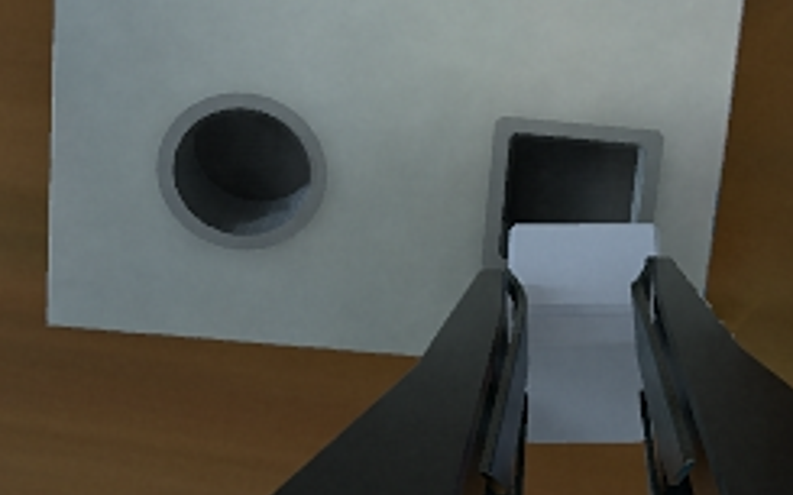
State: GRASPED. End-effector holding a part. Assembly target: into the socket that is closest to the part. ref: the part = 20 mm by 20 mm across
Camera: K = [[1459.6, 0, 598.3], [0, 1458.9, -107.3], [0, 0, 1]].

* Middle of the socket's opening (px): (571, 201)
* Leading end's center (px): (583, 279)
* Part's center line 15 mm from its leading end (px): (585, 361)
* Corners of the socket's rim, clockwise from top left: (510, 132), (647, 144), (632, 270), (497, 258)
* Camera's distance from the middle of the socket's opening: 23.4 cm
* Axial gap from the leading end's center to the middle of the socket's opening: 28.4 mm
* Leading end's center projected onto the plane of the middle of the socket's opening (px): (581, 191)
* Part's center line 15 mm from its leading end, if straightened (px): (584, 336)
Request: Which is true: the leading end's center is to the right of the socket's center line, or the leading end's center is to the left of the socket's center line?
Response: Right
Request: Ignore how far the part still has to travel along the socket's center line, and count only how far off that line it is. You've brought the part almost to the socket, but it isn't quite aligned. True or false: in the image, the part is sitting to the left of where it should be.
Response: False
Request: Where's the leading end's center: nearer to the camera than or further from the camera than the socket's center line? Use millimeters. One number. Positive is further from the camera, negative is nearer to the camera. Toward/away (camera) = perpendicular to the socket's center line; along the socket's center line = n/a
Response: -1.7
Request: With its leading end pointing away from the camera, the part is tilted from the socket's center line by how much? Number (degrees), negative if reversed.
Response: -14.7
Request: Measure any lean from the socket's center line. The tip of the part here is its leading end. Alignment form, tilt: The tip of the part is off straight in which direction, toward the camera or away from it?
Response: The tip is off straight by 14.7° toward the camera.
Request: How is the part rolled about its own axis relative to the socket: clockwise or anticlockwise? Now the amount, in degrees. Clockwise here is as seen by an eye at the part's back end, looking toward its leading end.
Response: 5.5 degrees anticlockwise
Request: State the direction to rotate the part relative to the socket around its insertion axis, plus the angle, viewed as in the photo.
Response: clockwise, 5.5°
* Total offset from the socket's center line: 2.3 mm
